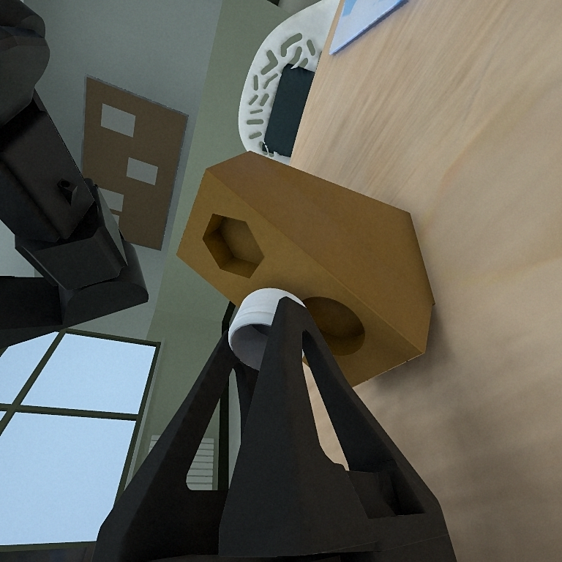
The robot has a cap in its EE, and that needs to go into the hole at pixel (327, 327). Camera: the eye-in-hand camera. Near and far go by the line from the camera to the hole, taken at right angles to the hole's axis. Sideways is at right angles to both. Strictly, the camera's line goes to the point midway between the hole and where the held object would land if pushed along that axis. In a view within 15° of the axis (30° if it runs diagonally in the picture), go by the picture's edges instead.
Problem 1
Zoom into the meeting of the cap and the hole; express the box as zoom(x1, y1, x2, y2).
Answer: zoom(170, 160, 400, 390)
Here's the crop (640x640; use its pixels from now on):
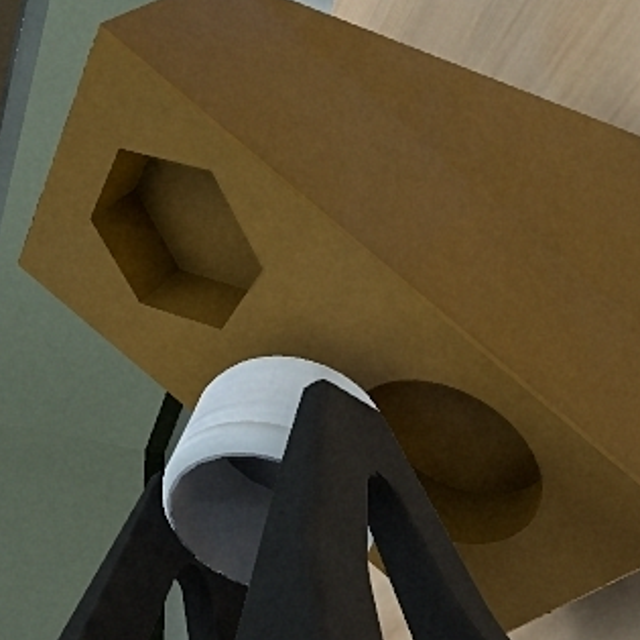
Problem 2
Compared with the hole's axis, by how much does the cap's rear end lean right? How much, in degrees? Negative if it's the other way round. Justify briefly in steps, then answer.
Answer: Leading end at (294, 428)
20 mm back along its center line: (264, 518)
If it were straight, that would be at (232, 511)
The difference has a component of 31.7 px right
At about 6.75 px/mm, that's 31.7 / 6.75 = 4.7 mm
Its rear end leans asin(4.7 / 20) = 14° that way, so its leading end points left
Answer: 14
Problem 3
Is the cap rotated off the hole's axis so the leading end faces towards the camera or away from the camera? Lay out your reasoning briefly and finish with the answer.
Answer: If it were straight, the cap would be seen about 50° from end-on
It's seen about 44° from end-on
Its rear end leans 50 - 44 = 6° towards the camera, so its leading end points away from the camera
Answer: away
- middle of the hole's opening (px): (437, 466)
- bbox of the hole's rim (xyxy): [343, 380, 542, 544]
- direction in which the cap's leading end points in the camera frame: [0.21, -0.57, 0.80]
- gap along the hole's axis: 8.0 mm
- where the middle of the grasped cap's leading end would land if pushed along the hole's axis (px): (316, 400)
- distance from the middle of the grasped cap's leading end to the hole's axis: 23.3 mm
